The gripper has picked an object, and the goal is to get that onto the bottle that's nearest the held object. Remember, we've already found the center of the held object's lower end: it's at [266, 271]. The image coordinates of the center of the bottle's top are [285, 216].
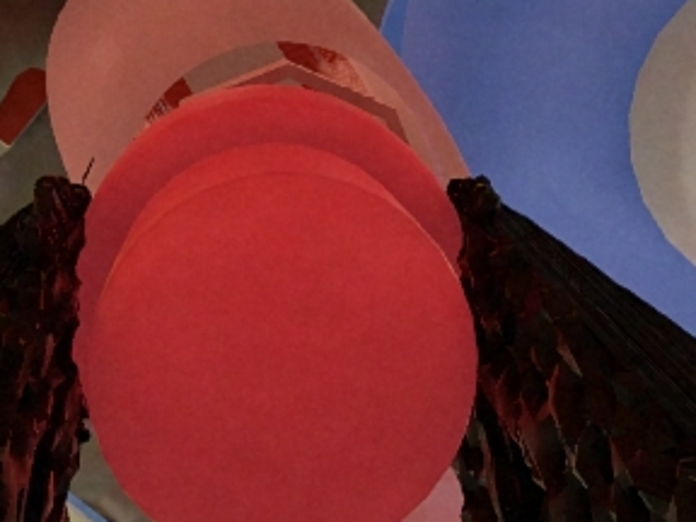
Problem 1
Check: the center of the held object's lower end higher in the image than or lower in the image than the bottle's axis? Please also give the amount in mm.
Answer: 4.7 mm lower
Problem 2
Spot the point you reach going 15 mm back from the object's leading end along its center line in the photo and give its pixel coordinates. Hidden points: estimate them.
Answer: [275, 319]
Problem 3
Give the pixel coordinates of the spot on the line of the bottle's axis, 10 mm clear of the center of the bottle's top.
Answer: [293, 240]
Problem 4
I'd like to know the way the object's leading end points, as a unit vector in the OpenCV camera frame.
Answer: [-0.07, 0.01, 1.00]
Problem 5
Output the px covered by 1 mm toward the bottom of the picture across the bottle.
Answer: 9.9
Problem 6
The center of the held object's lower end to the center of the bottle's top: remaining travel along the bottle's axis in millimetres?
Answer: Hard to tell when looking along the axis: about 0 to 11 mm. A side view would help.
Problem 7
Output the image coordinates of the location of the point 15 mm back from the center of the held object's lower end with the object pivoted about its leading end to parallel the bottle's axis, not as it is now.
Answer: [276, 321]
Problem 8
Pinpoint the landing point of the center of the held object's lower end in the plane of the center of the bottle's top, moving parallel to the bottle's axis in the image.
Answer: [265, 262]
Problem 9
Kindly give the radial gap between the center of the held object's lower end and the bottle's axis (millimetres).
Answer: 5.1
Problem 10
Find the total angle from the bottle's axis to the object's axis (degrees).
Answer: 1
